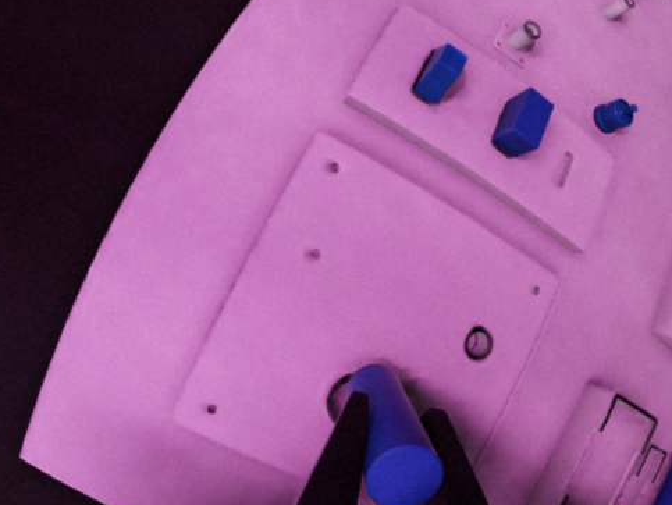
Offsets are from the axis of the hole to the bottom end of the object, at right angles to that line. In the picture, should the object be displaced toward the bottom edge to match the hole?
Yes
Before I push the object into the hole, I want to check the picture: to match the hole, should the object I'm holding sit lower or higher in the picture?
lower
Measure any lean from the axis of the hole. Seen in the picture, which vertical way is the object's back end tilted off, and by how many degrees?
Down, 8°
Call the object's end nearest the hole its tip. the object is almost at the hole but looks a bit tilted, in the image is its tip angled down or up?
its tip is angled up.
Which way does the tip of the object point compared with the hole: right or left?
Right
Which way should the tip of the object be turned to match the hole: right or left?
Left
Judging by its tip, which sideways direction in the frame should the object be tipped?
Left
